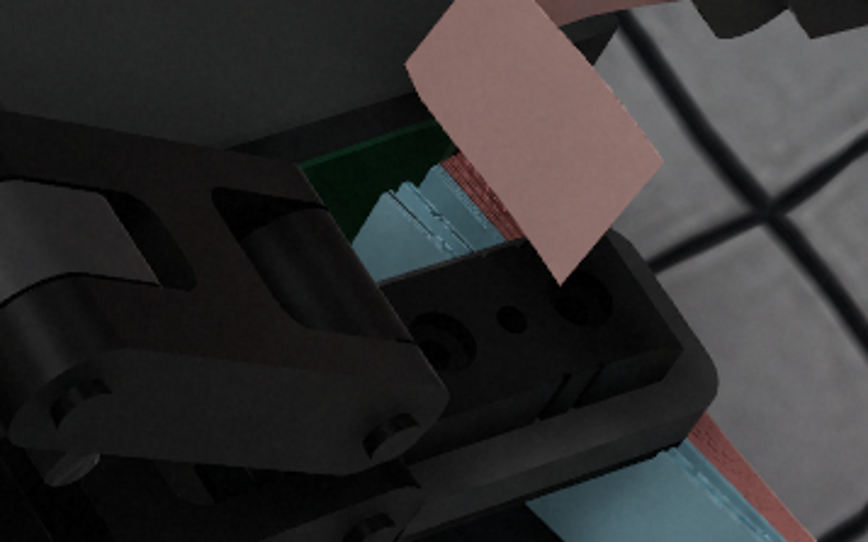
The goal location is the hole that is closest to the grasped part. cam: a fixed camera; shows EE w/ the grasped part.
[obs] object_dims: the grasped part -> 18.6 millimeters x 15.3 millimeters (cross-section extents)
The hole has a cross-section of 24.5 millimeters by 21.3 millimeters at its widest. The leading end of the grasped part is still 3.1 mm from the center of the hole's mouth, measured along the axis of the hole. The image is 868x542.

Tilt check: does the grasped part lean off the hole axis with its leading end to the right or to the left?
Left
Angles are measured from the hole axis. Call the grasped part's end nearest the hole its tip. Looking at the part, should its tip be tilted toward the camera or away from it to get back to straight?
away
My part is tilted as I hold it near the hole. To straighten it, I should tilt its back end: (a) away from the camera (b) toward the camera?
b
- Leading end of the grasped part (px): (405, 212)
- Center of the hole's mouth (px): (334, 217)
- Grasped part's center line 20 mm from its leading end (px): (546, 366)
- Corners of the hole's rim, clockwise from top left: (290, 169), (470, 113), (376, 263), (199, 321)
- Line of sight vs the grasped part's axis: 76°
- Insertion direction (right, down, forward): [-0.52, -0.76, 0.39]
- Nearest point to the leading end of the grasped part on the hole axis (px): (351, 243)
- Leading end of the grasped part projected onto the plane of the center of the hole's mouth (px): (388, 187)
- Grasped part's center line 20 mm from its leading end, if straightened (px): (517, 381)
